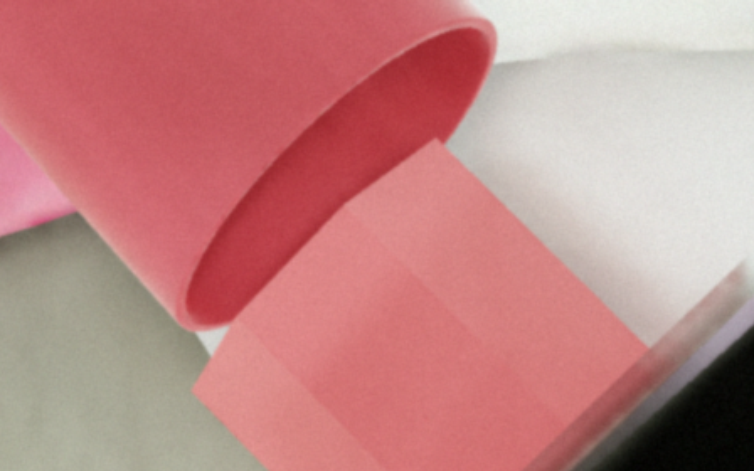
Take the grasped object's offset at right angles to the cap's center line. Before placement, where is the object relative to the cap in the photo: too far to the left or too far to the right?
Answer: It's too far to the left.
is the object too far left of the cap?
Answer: yes
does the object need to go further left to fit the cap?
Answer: no
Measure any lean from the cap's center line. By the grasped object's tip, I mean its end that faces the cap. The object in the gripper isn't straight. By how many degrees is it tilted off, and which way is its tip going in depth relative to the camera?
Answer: 4.4°, tip toward the camera
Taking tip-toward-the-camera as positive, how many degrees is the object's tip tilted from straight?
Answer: 4.4 degrees
